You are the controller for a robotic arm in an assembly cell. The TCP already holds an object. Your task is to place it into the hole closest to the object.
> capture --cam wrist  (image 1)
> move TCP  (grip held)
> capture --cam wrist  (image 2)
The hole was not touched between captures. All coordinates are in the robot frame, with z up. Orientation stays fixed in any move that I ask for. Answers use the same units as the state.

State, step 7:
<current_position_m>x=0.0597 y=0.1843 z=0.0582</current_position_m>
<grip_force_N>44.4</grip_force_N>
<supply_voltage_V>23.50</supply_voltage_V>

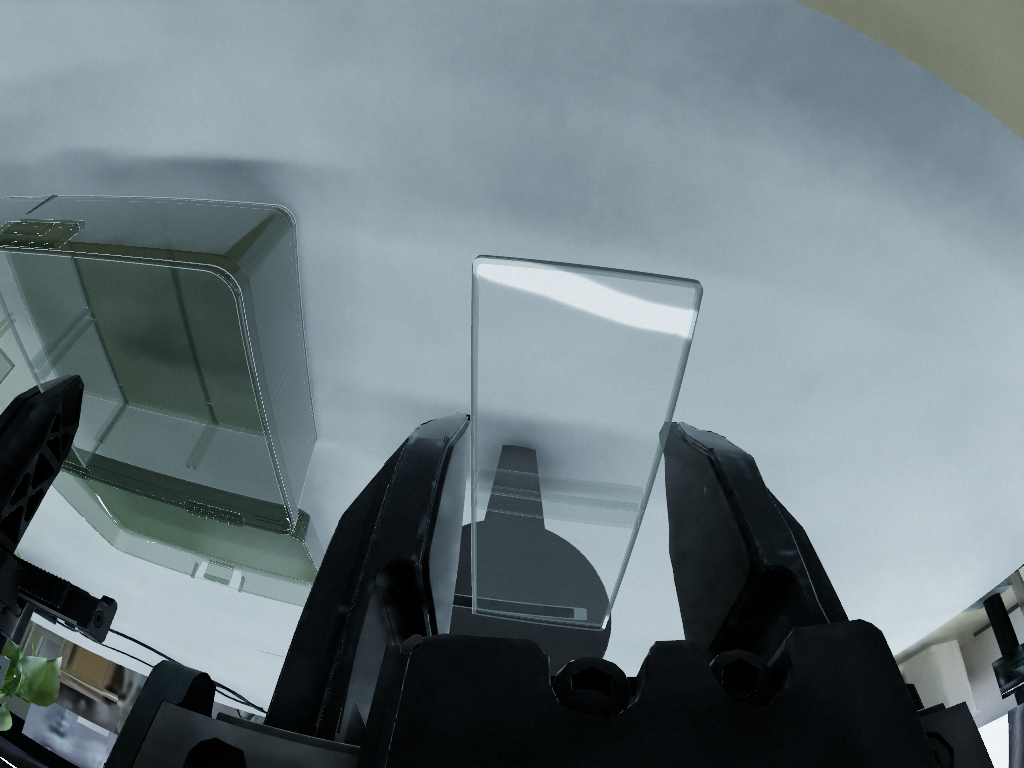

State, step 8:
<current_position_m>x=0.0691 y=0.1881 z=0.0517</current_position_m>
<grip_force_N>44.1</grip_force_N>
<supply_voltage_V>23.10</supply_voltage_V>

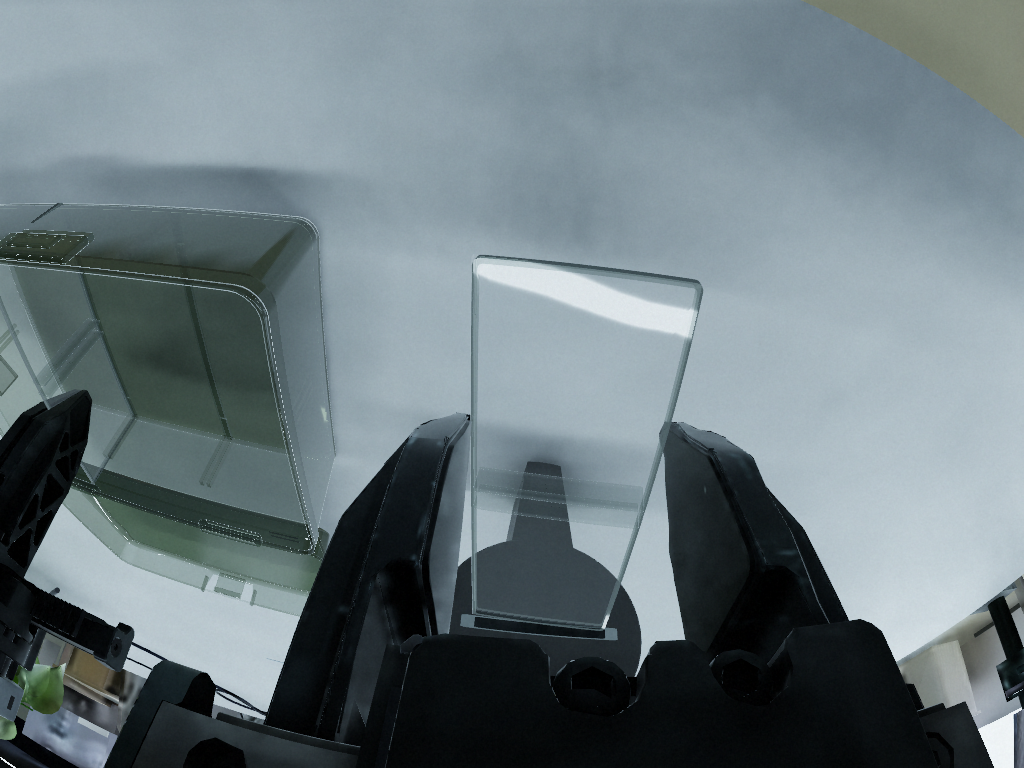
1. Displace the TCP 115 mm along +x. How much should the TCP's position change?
x=0.1150 y=0.0000 z=0.0000
